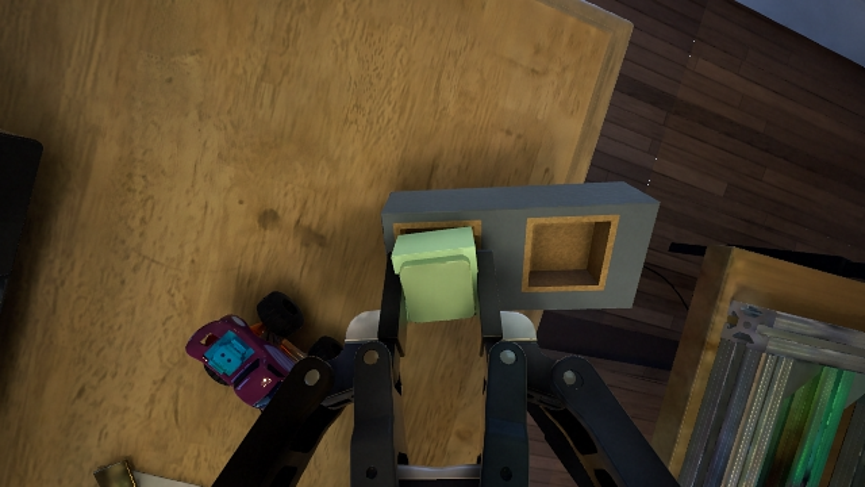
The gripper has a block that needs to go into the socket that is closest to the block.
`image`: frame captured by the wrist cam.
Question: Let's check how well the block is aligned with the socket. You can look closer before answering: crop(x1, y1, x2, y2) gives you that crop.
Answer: crop(370, 160, 510, 300)
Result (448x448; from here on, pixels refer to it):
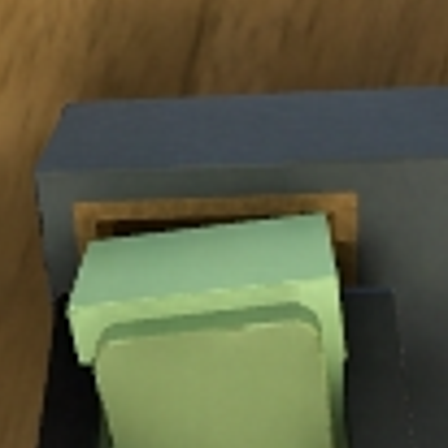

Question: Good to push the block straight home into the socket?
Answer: Not yet. Turn the block 5 deg clockwise, as seen from its rear end. Then push it straight in.

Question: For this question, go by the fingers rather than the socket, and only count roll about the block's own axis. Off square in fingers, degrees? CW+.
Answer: -6°

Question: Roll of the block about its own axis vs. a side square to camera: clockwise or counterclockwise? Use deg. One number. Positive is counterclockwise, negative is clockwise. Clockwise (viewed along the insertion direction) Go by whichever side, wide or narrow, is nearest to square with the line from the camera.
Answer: 10

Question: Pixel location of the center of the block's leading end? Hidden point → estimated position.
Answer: (222, 328)

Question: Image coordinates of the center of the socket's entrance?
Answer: (220, 320)

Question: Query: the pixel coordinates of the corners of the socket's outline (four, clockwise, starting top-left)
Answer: (95, 221), (336, 211), (336, 410), (117, 416)

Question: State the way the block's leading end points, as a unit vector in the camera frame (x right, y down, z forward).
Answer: [0.04, -0.44, 0.90]

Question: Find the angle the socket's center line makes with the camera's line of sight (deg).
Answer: 29 deg

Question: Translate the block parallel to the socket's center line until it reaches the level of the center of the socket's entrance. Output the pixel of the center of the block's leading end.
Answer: (222, 318)
